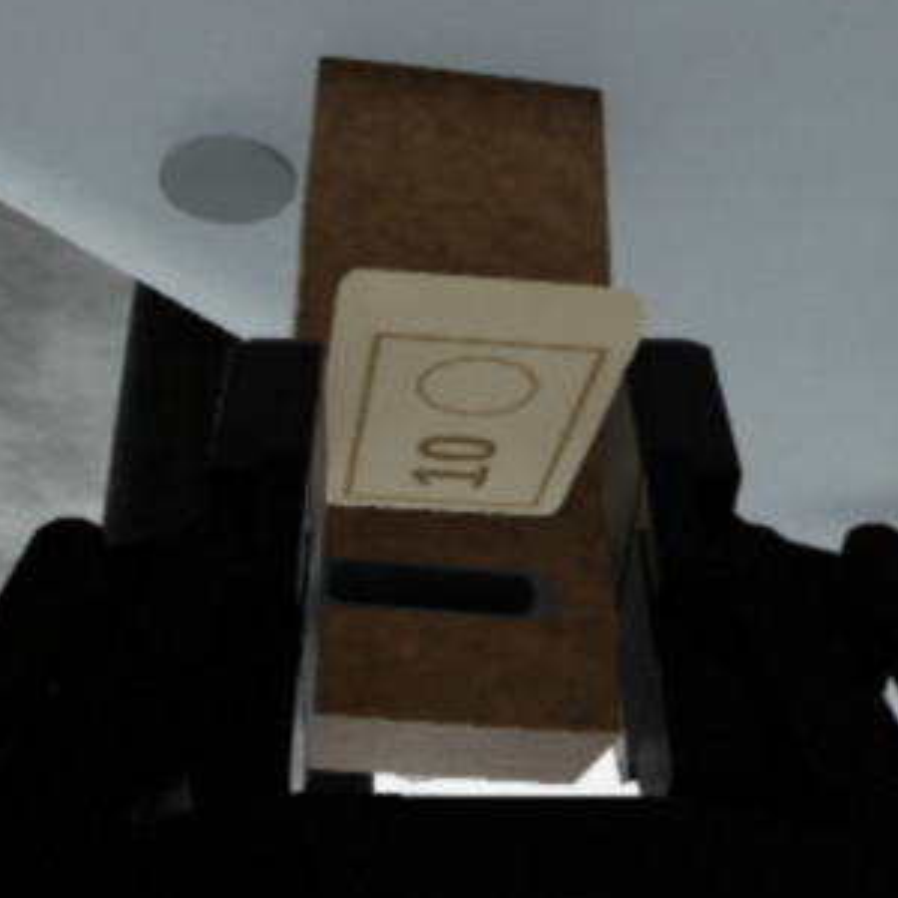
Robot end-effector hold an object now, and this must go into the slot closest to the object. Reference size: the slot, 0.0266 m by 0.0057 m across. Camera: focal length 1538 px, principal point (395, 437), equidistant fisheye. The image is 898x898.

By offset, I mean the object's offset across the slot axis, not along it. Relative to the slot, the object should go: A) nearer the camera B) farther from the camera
B

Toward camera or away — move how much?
6 mm away from the camera.

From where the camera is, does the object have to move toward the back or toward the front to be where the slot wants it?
back

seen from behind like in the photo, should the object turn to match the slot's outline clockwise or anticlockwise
clockwise

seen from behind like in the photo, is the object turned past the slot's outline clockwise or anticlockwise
anticlockwise

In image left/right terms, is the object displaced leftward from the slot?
Yes

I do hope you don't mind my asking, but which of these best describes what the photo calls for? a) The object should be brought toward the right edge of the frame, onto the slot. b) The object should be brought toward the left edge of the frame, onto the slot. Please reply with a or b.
a
